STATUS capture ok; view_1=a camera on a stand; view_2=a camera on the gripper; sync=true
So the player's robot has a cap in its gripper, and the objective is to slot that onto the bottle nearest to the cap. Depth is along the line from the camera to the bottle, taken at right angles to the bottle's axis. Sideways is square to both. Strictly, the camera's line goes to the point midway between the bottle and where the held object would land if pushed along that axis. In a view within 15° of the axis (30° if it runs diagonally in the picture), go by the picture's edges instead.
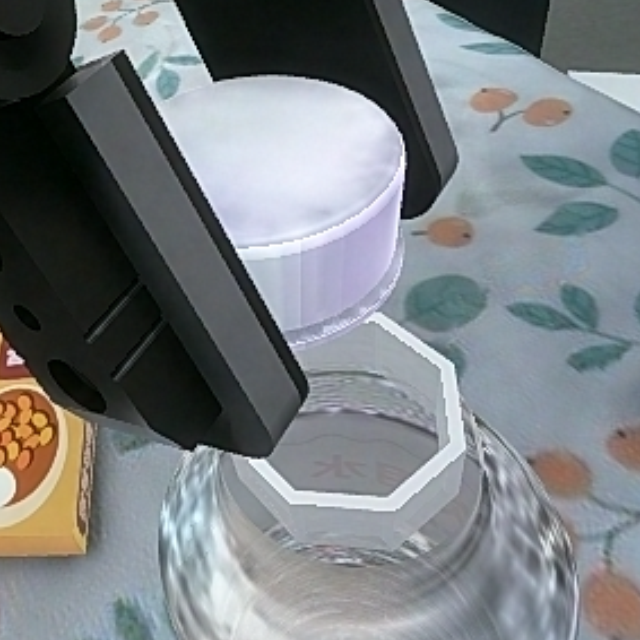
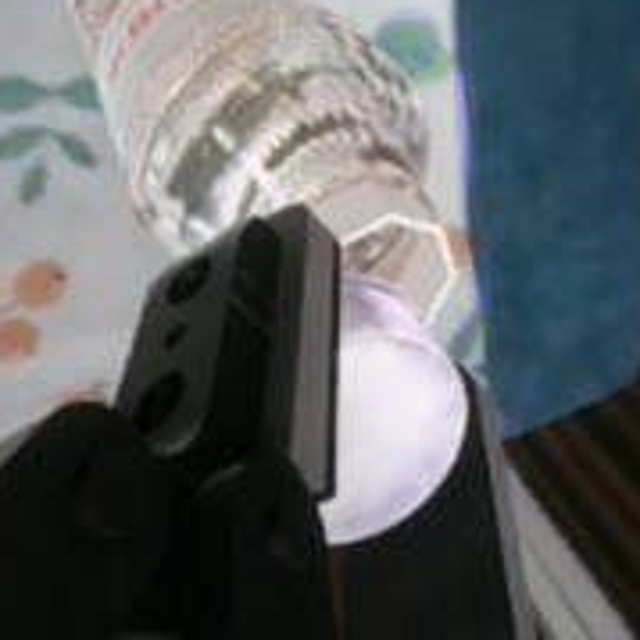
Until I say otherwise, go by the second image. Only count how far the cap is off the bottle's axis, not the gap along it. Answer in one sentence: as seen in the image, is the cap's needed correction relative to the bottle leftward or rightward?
Its needed correction is rightward.
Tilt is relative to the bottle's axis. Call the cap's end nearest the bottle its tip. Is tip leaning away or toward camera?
away
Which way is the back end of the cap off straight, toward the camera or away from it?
Toward the camera, by 6.3°.
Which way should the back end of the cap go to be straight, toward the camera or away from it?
Away from the camera, by 6.3°.
